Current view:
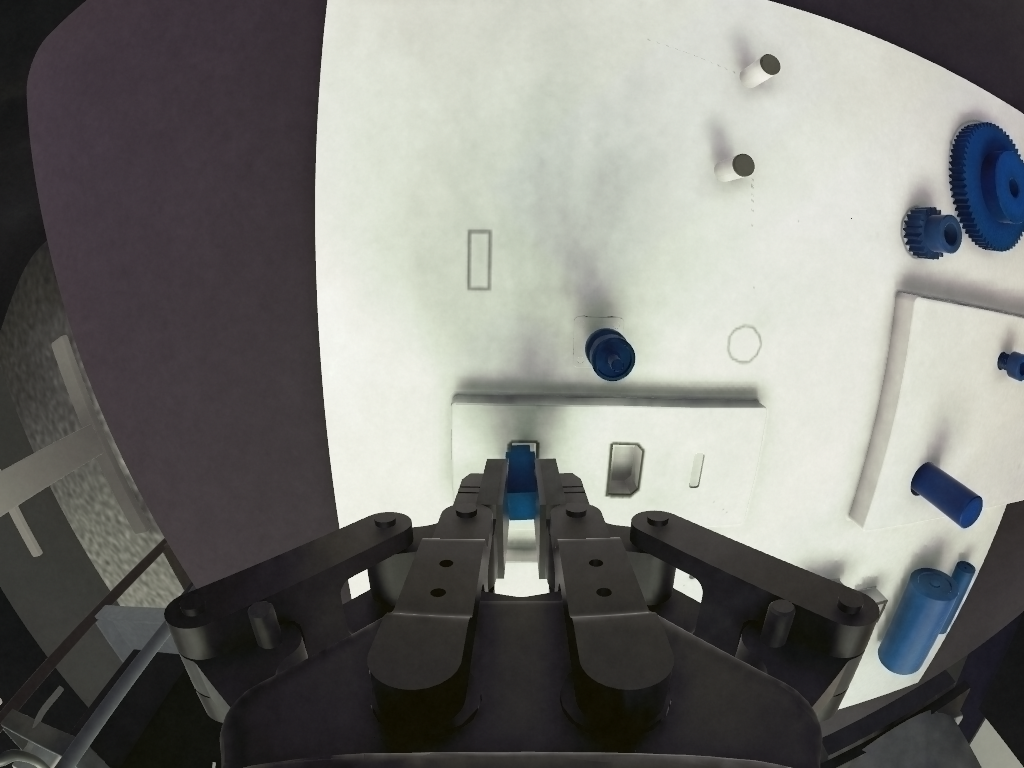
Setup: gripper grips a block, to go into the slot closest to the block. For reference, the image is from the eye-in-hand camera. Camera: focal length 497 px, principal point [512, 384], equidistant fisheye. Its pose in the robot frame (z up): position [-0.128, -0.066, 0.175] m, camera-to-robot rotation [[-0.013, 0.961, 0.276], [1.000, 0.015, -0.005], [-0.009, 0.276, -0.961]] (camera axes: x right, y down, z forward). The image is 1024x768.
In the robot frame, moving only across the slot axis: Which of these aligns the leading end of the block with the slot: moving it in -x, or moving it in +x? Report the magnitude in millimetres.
+x, 2.7 mm

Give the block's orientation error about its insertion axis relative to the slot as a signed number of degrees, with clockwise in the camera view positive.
-6°

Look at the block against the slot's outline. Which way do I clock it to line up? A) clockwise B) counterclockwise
A

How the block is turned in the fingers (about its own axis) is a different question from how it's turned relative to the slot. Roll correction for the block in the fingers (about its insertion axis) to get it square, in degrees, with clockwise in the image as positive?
4°

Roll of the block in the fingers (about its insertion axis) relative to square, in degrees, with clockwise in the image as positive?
-4°

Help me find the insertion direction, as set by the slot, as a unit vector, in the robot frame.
[0.00, 0.00, -1.00]

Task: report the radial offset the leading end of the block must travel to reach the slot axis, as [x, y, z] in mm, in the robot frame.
[2.7, 0.5, 0.0]

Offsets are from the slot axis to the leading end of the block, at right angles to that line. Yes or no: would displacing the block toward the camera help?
No

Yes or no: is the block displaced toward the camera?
Yes

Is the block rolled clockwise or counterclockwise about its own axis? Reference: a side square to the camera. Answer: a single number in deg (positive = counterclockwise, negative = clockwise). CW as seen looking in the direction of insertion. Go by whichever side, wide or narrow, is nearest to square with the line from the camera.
3

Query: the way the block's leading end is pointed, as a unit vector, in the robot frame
[-0.01, 0.00, -1.00]
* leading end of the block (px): [522, 468]
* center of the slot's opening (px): [523, 469]
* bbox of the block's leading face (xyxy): [510, 443, 533, 491]
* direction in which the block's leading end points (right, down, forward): [0.01, -0.28, 0.96]
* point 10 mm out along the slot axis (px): [523, 482]
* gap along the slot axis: 4.8 mm
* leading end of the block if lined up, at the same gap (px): [523, 475]
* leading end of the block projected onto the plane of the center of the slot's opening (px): [522, 462]
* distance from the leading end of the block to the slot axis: 2.8 mm
